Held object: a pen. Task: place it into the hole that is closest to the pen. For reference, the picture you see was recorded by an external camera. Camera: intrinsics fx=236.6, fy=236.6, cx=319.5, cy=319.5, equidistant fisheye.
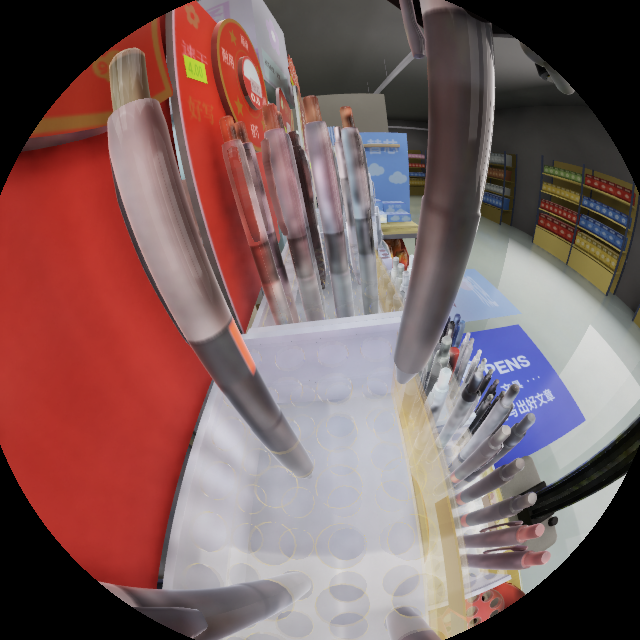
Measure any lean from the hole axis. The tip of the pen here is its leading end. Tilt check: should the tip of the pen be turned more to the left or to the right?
right
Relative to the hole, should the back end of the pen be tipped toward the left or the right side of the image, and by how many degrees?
Toward the left side, 5 degrees
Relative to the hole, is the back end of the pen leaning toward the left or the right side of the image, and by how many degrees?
Toward the right side, 5 degrees
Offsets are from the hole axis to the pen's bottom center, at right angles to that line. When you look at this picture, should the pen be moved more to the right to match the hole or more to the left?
left
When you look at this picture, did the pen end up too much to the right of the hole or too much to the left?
right
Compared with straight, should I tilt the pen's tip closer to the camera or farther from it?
Closer to the camera.
